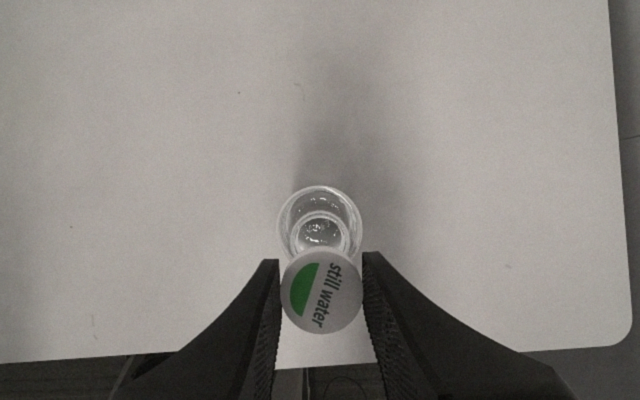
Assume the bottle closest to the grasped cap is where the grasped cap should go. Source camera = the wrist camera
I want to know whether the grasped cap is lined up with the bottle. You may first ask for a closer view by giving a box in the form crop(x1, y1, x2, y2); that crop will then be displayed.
crop(250, 180, 450, 380)
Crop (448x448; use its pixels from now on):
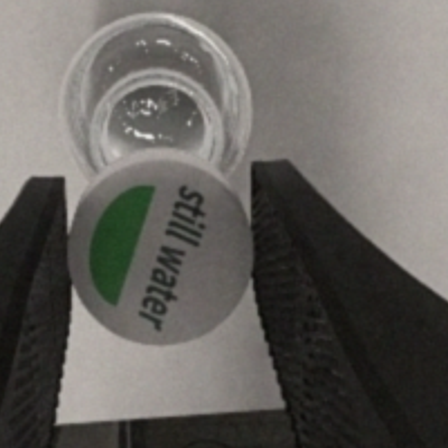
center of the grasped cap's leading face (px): [160, 234]
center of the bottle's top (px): [156, 140]
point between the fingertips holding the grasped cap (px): [158, 220]
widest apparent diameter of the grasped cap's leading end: 175 px
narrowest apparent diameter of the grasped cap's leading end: 173 px
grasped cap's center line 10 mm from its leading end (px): [160, 251]
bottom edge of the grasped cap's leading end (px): [160, 320]
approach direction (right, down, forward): [-0.01, 0.01, 1.00]
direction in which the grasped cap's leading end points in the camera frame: [0.00, -0.01, 1.00]
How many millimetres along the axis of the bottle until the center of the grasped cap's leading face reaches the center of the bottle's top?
Hard to tell from nearly end-on: about 0 to 15 mm. A look from the side would help.
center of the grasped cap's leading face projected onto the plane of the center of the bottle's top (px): [159, 218]
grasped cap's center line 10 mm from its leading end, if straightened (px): [160, 249]
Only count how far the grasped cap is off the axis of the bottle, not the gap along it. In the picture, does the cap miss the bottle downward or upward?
It misses downward in the picture.
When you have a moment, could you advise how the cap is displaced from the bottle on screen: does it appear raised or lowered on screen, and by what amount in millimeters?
Lowered, 15.4 mm
